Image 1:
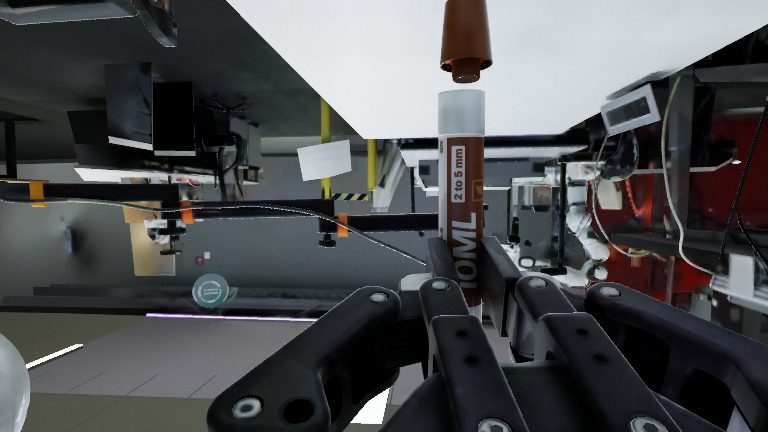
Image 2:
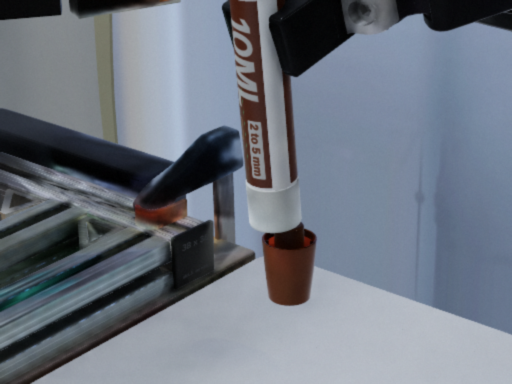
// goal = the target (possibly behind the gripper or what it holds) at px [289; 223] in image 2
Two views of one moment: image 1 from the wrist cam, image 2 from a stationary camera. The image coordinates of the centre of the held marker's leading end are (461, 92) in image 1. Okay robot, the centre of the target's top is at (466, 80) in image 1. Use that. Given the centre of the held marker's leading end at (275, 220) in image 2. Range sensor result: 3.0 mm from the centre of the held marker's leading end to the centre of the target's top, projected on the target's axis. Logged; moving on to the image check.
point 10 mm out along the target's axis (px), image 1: (466, 108)
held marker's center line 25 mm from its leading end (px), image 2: (270, 154)
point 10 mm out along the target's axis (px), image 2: (289, 197)
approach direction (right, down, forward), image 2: [0.01, 0.92, 0.40]
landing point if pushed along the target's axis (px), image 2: (275, 228)
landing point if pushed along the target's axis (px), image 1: (461, 85)
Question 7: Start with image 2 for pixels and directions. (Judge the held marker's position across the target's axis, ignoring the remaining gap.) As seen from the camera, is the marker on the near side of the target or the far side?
near
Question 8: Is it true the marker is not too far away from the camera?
Yes
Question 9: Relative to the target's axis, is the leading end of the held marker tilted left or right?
right
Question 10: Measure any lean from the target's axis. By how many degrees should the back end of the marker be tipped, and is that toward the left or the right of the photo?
3.8°, toward the right.
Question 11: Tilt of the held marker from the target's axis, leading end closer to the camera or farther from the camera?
farther
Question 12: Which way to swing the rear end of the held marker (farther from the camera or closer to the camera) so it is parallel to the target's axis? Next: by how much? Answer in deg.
4.0 degrees farther
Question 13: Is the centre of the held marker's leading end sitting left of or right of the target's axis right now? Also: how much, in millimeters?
4.7 mm left
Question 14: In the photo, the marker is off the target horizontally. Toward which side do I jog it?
The right side
